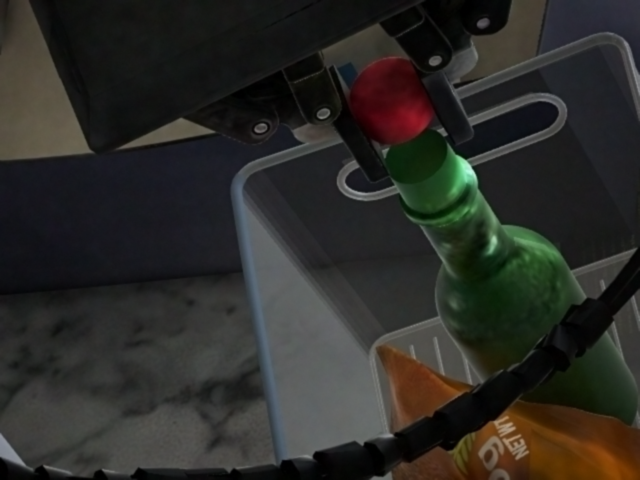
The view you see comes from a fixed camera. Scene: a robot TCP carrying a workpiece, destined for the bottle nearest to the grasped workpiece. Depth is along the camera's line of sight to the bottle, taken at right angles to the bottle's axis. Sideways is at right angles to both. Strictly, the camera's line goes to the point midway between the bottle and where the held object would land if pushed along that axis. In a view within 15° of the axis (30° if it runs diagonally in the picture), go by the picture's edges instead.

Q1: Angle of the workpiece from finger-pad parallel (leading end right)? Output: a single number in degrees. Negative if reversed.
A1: 1
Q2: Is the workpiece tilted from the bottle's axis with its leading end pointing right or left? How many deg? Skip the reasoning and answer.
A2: 0 deg
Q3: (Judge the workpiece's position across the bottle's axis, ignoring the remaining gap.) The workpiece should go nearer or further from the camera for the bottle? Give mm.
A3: Nearer, 4.0 mm.
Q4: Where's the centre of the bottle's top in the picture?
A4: x=416, y=155
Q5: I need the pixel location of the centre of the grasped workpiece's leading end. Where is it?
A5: x=399, y=112
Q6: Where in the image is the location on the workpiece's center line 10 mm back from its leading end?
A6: x=388, y=94
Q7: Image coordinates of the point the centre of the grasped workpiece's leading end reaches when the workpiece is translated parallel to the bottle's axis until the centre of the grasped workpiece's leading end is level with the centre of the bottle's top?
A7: x=418, y=142
